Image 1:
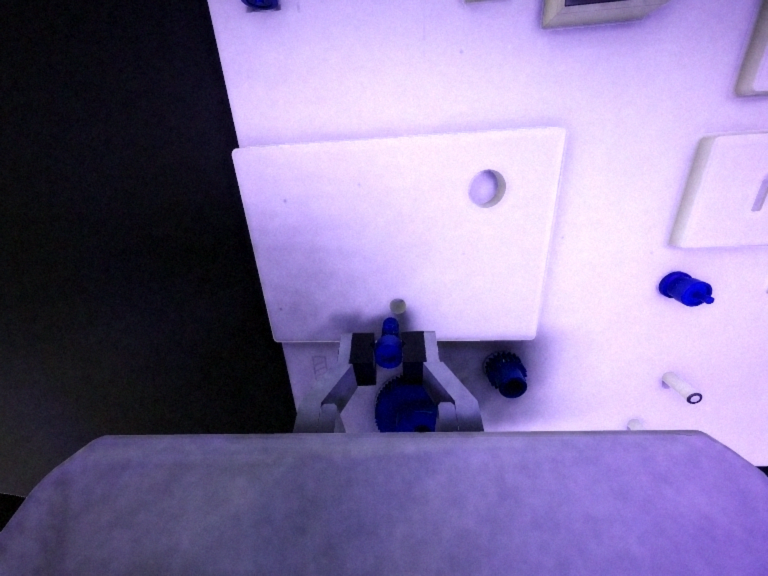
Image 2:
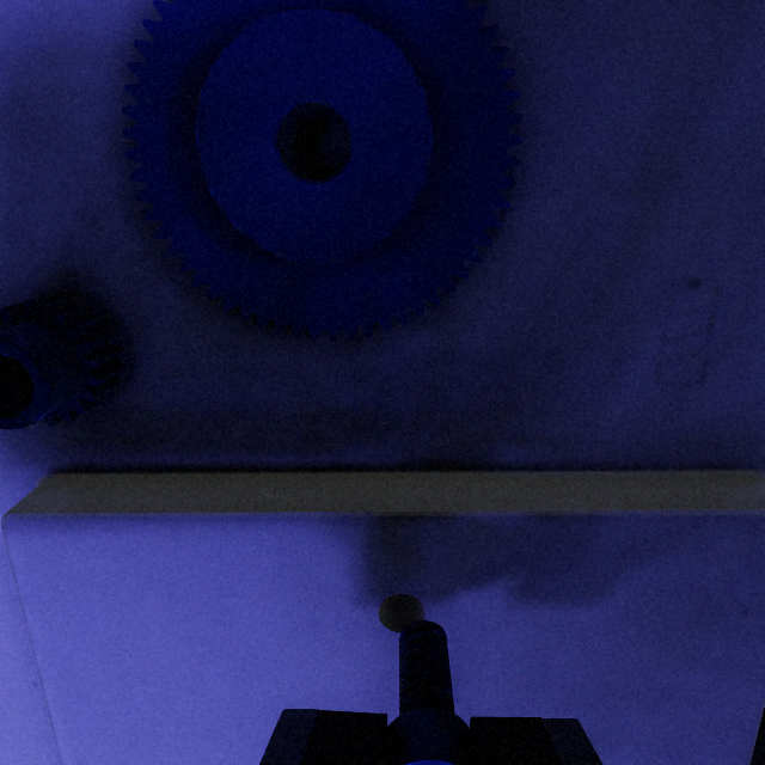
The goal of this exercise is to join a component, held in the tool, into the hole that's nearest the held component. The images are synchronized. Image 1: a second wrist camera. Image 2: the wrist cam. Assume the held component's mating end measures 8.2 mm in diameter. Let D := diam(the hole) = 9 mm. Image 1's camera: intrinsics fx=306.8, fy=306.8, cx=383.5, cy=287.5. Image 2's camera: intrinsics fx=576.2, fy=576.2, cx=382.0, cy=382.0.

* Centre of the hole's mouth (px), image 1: [397, 306]
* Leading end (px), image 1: [390, 324]
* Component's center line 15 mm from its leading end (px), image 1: [389, 339]
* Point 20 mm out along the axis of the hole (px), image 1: [396, 324]
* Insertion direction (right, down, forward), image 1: [0.07, -0.39, 0.92]
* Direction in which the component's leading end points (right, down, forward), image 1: [0.05, -0.39, 0.92]
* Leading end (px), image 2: [422, 637]
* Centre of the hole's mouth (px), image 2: [401, 613]
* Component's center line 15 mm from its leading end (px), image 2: [425, 710]
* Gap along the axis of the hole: 11 mm
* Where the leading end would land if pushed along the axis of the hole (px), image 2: [419, 593]
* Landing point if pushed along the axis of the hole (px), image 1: [391, 314]

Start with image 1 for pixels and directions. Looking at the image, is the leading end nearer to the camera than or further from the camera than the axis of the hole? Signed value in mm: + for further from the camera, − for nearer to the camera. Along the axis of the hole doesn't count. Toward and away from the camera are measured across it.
5

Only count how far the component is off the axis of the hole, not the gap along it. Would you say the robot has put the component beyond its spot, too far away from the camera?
Yes

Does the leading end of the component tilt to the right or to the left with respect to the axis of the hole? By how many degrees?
Left, 1°

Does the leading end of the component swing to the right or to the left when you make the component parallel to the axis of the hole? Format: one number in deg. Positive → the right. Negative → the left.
1

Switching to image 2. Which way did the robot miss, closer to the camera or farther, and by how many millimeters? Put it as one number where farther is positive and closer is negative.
-5 mm

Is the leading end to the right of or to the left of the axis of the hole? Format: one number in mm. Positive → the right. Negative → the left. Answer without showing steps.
4

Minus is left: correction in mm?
-4 mm
